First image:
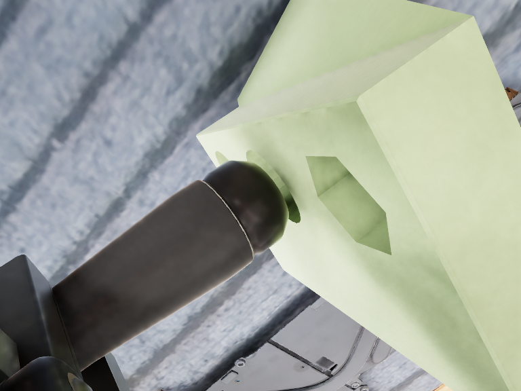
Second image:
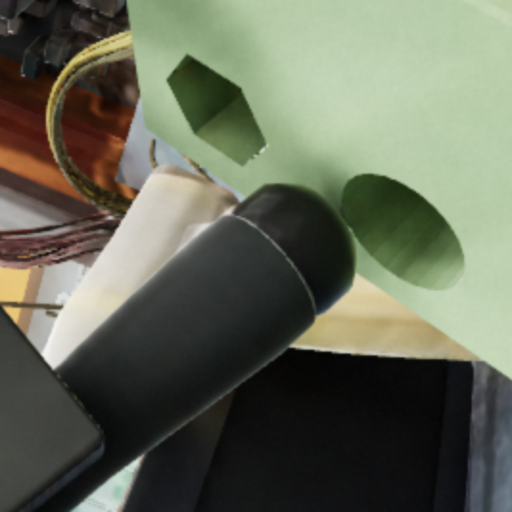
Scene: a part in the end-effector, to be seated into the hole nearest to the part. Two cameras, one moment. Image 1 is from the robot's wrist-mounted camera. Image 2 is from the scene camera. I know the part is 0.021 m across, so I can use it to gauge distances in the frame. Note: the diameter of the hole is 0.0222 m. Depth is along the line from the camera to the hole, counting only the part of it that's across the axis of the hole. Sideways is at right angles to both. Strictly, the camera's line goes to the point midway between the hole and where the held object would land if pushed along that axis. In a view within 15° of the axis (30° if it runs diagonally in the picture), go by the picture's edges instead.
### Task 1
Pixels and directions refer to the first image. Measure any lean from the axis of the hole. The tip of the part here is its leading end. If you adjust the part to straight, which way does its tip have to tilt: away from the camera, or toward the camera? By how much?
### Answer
Toward the camera, 7 degrees

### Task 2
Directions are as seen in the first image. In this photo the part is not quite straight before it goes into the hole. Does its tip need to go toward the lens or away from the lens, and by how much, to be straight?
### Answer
Toward the lens, 7°

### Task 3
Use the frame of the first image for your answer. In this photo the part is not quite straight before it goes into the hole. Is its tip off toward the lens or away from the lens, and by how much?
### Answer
Away from the lens, 7°

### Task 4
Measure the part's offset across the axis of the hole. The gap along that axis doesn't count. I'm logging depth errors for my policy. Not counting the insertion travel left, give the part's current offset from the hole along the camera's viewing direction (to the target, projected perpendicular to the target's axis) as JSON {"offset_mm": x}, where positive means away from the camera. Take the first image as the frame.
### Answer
{"offset_mm": -11}
